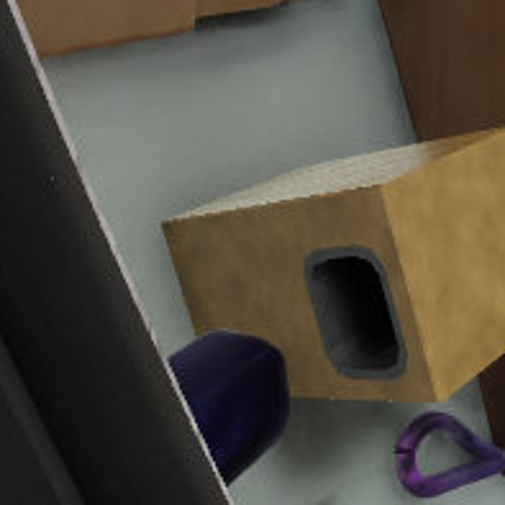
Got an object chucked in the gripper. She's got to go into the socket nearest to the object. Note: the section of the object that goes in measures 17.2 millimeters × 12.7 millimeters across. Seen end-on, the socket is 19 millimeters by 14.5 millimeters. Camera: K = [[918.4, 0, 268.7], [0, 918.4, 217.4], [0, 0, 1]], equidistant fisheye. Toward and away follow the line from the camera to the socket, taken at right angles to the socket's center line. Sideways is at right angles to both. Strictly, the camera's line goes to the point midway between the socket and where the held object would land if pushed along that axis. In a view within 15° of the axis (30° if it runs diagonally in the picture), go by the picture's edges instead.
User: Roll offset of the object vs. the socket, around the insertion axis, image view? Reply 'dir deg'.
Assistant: cw 15.2
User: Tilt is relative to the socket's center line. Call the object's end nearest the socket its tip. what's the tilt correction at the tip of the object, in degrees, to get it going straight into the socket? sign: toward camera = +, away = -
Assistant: +4.2°
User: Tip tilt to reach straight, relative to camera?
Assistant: 4.2° toward the camera.
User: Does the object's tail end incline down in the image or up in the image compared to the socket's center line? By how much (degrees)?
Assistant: down, 7.5°
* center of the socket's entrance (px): [354, 314]
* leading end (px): [260, 370]
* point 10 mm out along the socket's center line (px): [313, 338]
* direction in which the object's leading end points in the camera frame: [0.57, -0.36, 0.74]
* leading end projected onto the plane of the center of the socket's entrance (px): [355, 315]
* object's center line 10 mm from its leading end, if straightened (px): [209, 399]
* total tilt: 8.5°
